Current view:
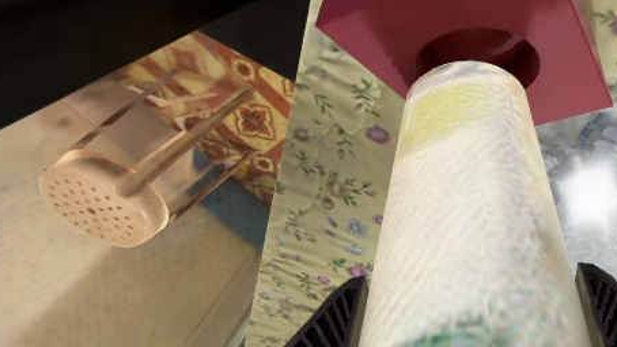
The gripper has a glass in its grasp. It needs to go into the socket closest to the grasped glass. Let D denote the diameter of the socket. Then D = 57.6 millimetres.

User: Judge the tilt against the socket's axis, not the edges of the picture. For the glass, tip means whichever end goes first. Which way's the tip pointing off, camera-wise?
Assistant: Away from the camera.
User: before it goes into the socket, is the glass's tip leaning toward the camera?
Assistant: no
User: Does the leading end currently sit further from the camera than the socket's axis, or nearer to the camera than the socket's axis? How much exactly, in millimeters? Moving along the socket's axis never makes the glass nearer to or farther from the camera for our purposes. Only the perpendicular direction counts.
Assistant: 11.6 mm further
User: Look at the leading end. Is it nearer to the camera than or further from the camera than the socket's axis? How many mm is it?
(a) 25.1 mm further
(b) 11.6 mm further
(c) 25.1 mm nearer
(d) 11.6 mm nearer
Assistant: b
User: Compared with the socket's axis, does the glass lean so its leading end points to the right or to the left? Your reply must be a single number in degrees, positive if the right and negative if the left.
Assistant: -0.8
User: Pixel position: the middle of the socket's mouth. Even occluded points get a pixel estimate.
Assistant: (477, 70)
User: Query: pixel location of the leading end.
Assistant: (466, 101)
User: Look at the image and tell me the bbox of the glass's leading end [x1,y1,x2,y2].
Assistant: [409, 59, 523, 136]
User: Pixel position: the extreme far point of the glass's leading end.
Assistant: (468, 137)
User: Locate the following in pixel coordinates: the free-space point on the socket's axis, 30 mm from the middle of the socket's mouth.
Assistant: (479, 130)
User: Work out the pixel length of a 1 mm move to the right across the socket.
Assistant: 2.2
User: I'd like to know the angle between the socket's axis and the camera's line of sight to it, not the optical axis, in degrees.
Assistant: 53.7
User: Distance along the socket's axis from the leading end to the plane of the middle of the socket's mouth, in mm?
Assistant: 9.2 mm
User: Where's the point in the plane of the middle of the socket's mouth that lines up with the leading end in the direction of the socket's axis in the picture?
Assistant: (466, 85)
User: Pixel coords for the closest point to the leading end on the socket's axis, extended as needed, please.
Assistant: (478, 87)
